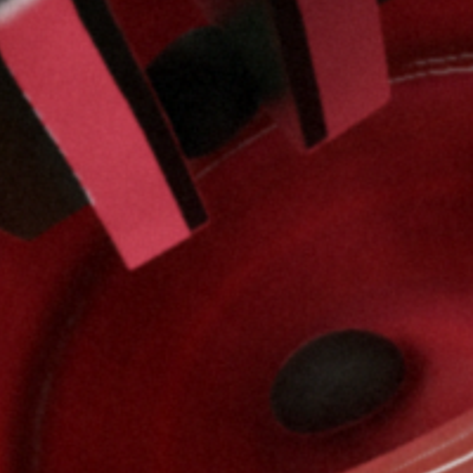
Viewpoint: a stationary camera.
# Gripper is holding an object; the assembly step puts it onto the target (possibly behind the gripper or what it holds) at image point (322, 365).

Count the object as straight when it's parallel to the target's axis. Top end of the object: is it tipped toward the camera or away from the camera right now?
toward

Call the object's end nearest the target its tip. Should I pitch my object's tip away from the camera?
No.

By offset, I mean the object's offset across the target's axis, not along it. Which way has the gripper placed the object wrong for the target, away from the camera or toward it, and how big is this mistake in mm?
Away from the camera, 6 mm.

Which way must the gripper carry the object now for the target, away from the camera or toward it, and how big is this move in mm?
Toward the camera, 6 mm.

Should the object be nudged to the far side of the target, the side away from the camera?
No
